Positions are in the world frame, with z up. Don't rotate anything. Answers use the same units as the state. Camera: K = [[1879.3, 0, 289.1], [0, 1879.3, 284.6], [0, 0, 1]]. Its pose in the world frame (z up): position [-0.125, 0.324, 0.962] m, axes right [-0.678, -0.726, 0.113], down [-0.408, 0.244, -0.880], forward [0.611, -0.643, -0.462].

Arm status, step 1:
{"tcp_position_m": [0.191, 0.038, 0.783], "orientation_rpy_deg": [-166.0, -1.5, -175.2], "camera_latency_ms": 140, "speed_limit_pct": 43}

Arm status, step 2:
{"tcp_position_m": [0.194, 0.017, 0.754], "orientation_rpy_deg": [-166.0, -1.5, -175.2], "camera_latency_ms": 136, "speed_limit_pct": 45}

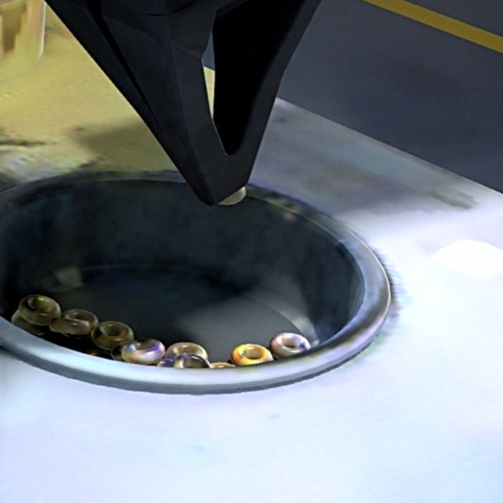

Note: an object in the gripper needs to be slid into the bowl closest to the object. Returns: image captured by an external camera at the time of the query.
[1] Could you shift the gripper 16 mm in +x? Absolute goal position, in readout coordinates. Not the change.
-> [0.210, 0.017, 0.754]
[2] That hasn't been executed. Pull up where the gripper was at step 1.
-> [0.191, 0.038, 0.783]
